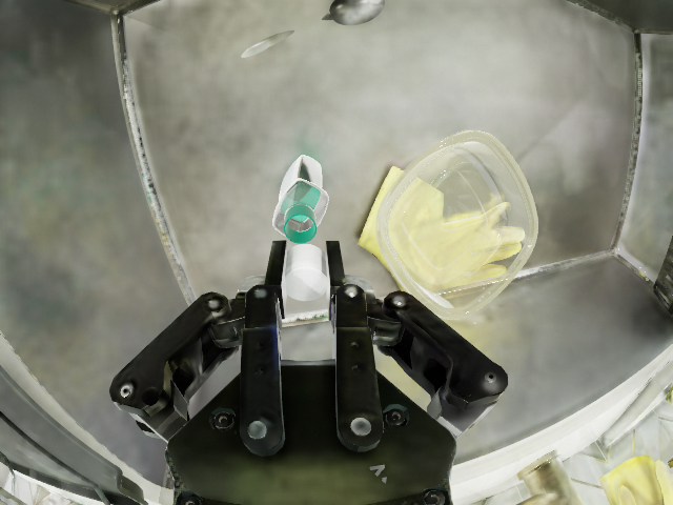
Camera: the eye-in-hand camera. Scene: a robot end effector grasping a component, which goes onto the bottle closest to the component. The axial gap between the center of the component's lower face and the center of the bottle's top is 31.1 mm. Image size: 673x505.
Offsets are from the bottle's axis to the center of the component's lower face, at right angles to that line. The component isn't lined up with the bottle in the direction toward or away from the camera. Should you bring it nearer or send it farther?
Nearer
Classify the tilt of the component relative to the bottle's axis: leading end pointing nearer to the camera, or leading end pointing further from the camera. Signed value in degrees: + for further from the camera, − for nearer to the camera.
-8
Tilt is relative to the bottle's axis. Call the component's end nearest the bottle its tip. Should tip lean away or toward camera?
away
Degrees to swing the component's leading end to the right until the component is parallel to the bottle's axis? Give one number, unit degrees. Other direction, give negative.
0
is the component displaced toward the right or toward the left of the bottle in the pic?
toward the right
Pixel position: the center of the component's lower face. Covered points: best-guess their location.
(304, 261)
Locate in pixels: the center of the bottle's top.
(300, 229)
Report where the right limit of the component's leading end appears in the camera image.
(326, 260)
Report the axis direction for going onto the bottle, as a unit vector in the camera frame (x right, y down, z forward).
[-0.11, -0.48, 0.87]
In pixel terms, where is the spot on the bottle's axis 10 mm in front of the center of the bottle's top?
(300, 236)
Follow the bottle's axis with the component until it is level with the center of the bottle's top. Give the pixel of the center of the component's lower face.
(304, 236)
